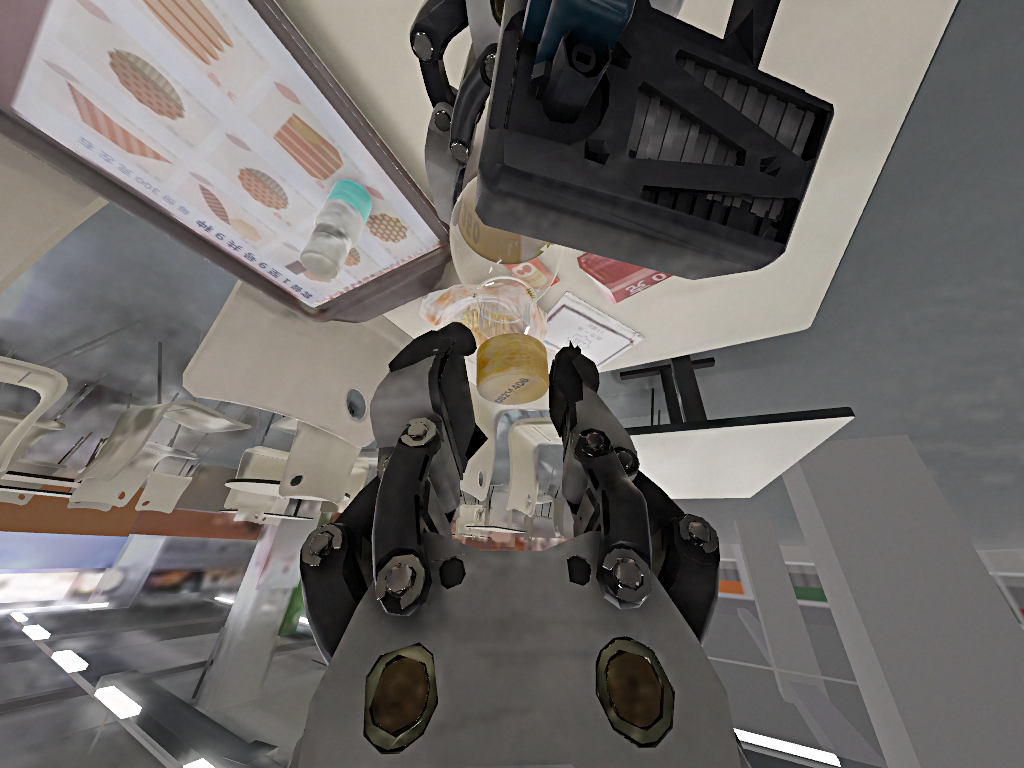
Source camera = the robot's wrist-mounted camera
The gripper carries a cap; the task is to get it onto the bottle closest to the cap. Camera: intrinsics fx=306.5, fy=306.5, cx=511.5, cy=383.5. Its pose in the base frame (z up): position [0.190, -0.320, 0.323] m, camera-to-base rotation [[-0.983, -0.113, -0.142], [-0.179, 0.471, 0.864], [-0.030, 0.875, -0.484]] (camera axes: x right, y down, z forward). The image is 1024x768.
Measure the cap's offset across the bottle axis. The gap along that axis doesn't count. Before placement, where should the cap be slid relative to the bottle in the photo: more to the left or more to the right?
It should be slid more to the left.

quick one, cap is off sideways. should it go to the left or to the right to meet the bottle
to the left

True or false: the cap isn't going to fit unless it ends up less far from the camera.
False

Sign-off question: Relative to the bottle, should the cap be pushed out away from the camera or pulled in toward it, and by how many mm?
Out away from the camera, 2.8 mm

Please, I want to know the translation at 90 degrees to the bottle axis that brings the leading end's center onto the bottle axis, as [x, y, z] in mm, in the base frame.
[3.4, 3.3, 0.0]

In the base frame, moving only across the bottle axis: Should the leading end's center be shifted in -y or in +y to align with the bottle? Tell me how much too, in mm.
3.3 mm +y

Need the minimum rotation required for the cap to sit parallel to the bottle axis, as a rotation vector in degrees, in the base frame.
[-1, 3, 0]

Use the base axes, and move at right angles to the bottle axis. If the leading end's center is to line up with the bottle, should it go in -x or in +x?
+x

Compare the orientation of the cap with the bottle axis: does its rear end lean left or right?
Right
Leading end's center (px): (511, 354)
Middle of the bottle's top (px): (504, 328)
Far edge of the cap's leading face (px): (510, 373)
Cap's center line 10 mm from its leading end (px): (512, 375)
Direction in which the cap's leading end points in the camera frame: [-0.03, -0.87, 0.49]
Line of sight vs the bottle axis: 50.8 degrees
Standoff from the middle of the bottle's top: 16.0 mm
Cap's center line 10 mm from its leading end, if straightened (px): (510, 375)
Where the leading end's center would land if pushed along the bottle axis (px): (512, 324)
